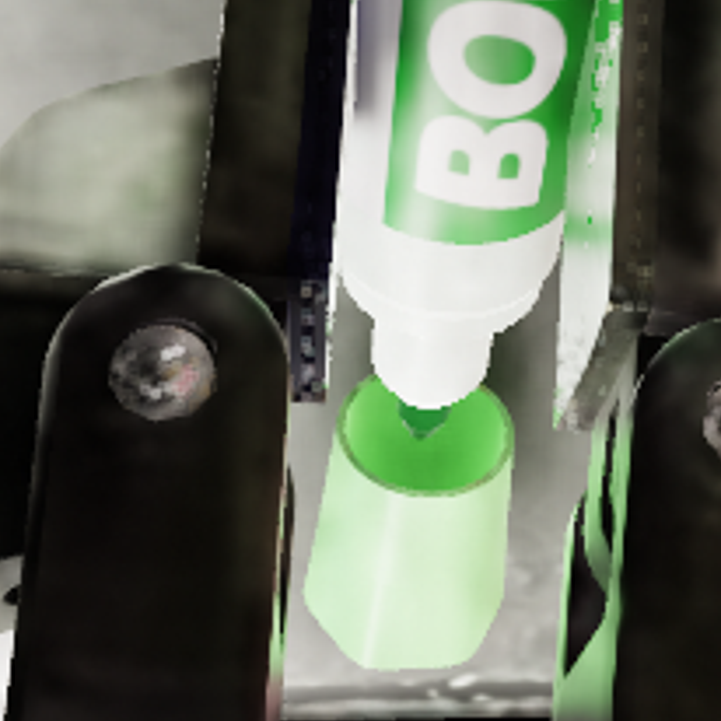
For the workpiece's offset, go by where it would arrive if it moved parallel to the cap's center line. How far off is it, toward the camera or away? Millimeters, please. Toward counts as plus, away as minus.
+1.9 mm
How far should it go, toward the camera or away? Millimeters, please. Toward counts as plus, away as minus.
-1.9 mm
